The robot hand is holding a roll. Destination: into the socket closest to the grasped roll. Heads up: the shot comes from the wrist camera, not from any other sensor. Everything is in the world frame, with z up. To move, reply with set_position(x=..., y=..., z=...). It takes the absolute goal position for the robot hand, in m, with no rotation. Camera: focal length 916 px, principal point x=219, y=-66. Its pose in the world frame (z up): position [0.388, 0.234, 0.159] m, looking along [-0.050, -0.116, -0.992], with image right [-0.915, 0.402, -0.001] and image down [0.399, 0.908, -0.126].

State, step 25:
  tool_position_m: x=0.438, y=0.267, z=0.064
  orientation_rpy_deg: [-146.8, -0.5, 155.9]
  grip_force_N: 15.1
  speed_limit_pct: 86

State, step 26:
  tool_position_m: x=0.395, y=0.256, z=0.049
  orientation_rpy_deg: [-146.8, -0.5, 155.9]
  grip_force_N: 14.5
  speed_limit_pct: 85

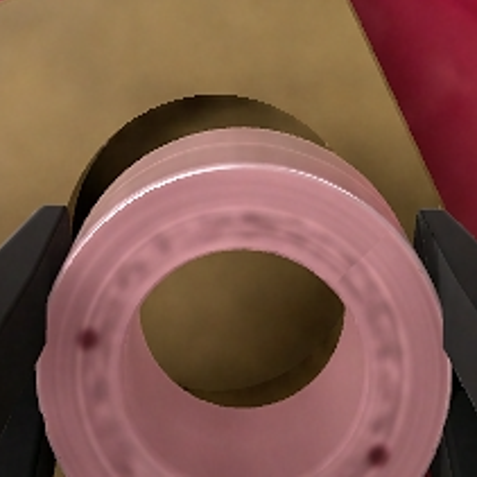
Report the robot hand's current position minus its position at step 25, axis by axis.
x=-0.043, y=-0.011, z=-0.015
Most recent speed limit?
85%
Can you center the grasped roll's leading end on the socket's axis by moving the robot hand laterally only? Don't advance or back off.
set_position(x=0.397, y=0.253, z=0.049)
